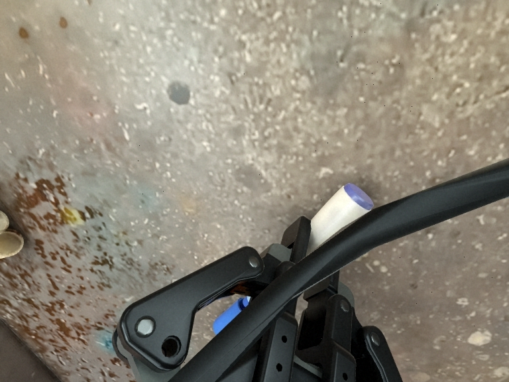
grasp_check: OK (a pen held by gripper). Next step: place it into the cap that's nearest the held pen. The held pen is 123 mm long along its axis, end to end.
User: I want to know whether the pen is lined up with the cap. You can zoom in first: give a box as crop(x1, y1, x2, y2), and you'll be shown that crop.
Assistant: crop(170, 260, 270, 360)
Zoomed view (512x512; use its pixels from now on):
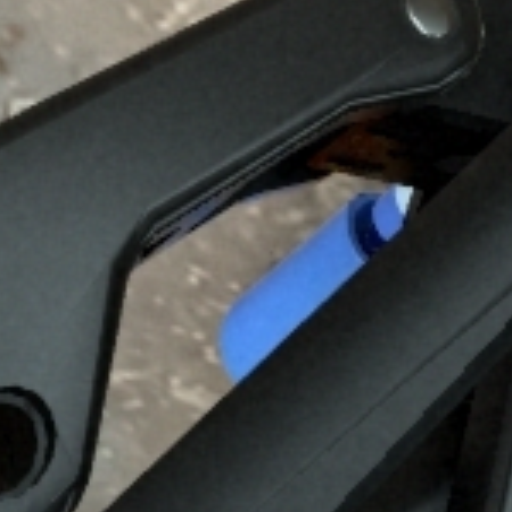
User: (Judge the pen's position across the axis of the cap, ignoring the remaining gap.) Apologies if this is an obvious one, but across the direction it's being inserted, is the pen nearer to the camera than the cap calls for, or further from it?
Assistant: nearer
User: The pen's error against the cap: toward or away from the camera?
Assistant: Toward
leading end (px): (369, 245)
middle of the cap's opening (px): (385, 235)
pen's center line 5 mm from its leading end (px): (387, 228)
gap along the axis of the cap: 4 mm
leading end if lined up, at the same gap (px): (398, 223)
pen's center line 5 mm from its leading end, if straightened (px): (388, 227)
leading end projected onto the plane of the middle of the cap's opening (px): (356, 258)
